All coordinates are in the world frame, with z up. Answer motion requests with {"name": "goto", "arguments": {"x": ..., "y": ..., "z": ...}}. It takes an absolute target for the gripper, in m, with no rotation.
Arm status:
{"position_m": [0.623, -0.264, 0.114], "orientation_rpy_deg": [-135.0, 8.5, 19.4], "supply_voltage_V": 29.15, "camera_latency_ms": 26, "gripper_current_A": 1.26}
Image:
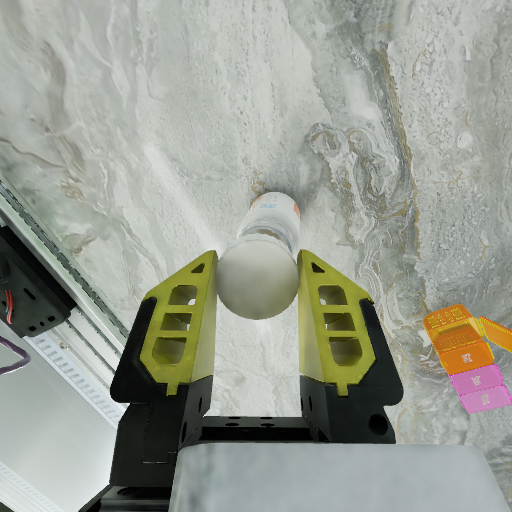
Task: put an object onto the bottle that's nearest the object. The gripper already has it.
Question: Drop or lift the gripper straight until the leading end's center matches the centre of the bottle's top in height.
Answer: {"name": "goto", "arguments": {"x": 0.623, "y": -0.264, "z": 0.085}}
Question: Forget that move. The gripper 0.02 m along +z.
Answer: {"name": "goto", "arguments": {"x": 0.623, "y": -0.264, "z": 0.134}}
